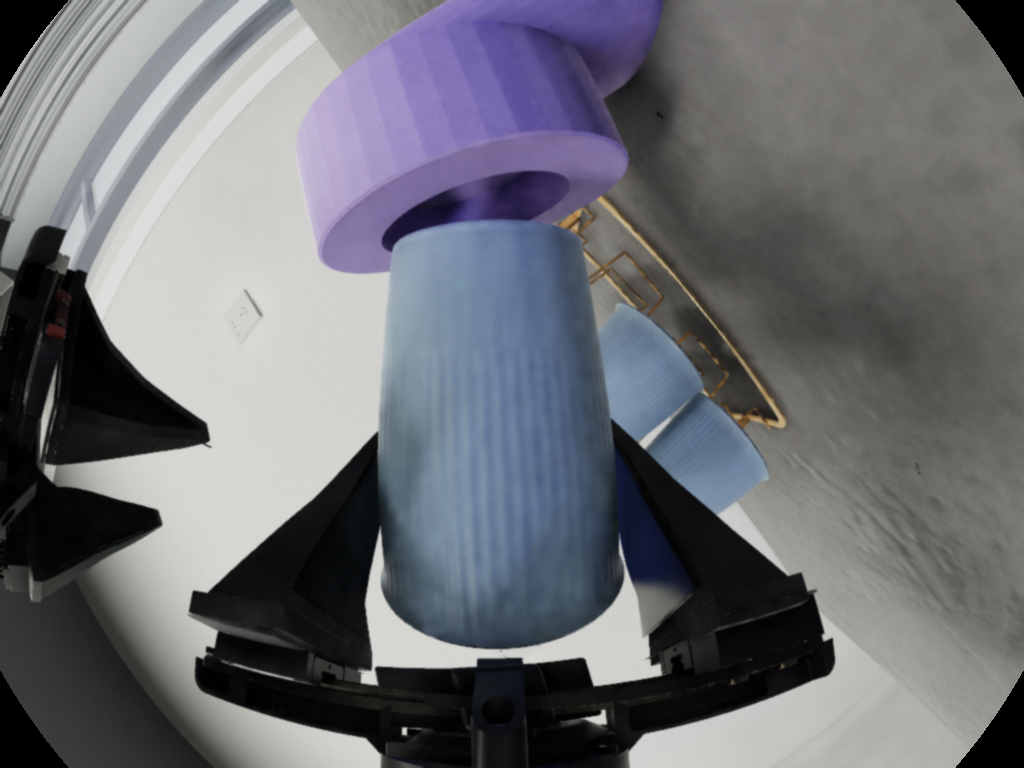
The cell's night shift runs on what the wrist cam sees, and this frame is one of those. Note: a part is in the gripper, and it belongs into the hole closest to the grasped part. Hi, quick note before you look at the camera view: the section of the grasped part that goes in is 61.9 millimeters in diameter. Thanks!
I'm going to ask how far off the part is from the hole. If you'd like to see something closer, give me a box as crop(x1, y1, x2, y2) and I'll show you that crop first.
crop(260, 110, 890, 740)
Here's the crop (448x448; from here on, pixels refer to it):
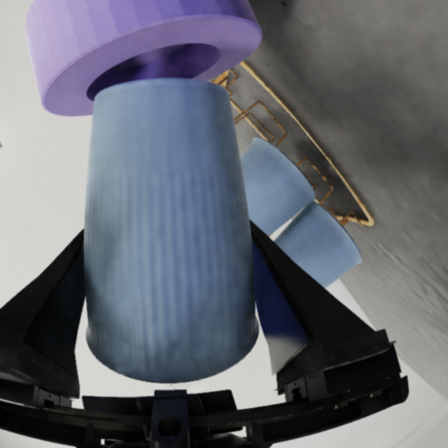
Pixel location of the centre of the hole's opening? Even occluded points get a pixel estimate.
x=154, y=76
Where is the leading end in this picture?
x=161, y=95
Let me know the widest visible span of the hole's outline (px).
141 px
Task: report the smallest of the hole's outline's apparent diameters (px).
41 px
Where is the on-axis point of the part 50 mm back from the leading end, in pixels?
x=166, y=210
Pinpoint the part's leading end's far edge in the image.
x=165, y=106
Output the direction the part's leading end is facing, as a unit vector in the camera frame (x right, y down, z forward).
[-0.04, -0.99, -0.12]
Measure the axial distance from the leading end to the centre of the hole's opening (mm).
11 mm
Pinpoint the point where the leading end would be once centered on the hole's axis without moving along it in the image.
x=161, y=97
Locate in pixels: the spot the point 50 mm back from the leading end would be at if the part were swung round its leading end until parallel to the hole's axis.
x=197, y=204
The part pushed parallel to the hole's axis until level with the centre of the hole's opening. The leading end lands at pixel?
x=154, y=73
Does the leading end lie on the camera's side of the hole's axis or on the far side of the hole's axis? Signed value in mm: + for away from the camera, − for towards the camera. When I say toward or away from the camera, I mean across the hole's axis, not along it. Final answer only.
-4
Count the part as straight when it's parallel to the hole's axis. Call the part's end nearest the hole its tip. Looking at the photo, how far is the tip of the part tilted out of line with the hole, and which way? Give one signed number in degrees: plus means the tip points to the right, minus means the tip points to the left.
16°
